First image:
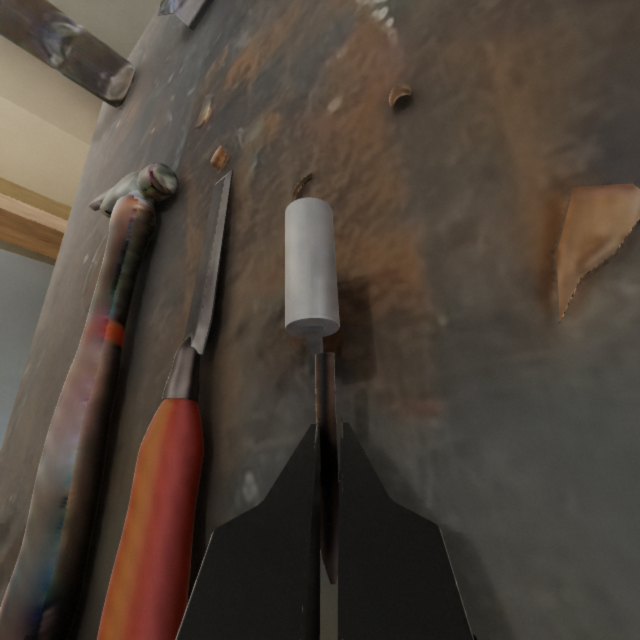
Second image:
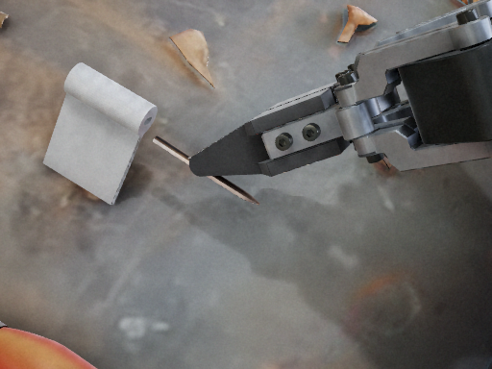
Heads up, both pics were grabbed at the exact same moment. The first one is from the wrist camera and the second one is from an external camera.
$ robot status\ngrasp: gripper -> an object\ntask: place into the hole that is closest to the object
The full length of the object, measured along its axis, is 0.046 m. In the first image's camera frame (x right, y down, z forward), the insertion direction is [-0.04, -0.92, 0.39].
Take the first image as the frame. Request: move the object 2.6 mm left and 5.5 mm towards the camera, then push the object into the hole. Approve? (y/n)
Yes. It's already straight, so go ahead.
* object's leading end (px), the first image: (324, 353)
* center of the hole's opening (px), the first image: (312, 328)
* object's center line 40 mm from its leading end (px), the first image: (332, 547)
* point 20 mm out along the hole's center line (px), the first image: (315, 417)
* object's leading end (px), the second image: (155, 138)
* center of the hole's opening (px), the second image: (147, 121)
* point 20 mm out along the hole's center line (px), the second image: (193, 148)
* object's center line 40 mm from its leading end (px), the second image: (245, 195)
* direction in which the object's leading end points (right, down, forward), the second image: [-0.84, -0.53, 0.15]
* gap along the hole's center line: 4.3 mm
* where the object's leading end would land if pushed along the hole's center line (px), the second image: (145, 132)
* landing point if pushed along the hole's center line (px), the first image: (323, 336)
